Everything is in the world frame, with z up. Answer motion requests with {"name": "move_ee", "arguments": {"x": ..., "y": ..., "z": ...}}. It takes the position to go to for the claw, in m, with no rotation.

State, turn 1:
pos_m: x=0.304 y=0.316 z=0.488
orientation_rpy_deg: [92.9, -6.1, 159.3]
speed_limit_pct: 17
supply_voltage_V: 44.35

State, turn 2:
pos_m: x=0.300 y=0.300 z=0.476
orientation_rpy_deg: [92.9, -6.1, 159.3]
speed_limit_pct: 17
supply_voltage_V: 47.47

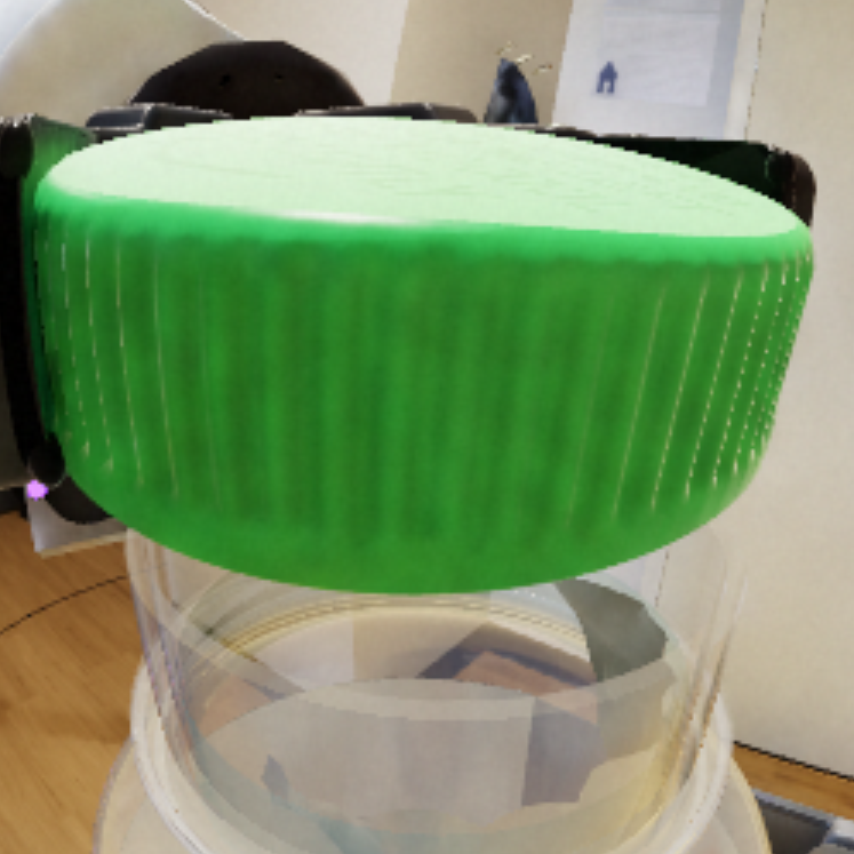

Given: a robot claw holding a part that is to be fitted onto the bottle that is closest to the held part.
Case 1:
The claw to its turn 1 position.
{"name": "move_ee", "arguments": {"x": 0.304, "y": 0.316, "z": 0.488}}
